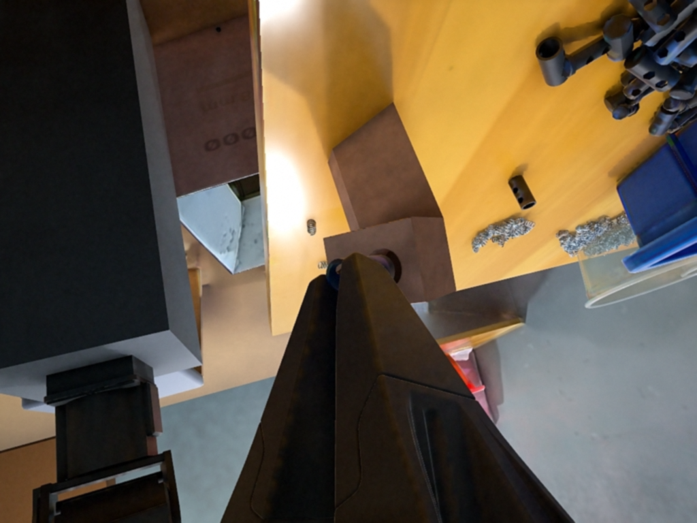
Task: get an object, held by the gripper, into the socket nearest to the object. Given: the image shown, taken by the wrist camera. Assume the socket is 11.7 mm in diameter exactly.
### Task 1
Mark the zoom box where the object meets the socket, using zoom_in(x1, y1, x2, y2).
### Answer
zoom_in(310, 190, 460, 340)
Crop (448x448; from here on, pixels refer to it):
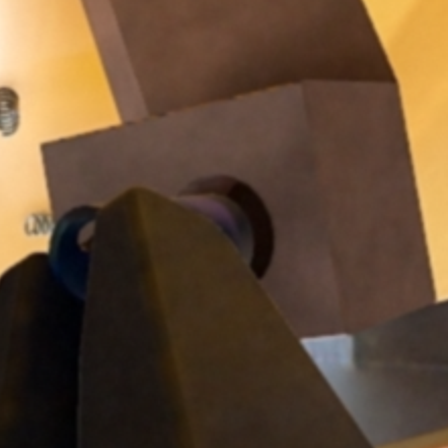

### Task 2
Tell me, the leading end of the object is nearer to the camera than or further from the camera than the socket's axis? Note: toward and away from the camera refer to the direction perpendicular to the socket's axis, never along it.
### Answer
Nearer

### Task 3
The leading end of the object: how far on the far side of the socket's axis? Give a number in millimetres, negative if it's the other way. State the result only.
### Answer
-2.6

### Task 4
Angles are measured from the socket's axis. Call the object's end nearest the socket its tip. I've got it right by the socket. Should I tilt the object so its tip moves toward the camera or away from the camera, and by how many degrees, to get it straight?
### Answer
Tip away from the camera, 4.7°

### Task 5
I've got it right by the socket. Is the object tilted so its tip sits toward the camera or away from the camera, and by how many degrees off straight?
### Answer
Tip toward the camera, 4.7°

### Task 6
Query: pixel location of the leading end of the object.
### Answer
[216, 240]

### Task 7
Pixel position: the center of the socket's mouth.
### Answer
[218, 236]

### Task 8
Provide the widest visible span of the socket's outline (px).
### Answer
125 px

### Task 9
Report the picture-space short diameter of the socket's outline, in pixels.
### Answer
107 px

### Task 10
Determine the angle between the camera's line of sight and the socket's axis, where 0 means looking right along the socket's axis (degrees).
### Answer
29.9 degrees

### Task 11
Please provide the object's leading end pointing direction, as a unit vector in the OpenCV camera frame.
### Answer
[0.63, -0.06, 0.77]

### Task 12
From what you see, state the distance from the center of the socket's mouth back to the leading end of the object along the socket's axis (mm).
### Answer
4.9 mm

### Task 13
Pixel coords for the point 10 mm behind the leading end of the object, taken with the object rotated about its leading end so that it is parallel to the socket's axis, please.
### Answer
[157, 252]

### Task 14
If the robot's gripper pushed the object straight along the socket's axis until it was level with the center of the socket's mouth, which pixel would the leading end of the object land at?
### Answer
[242, 236]
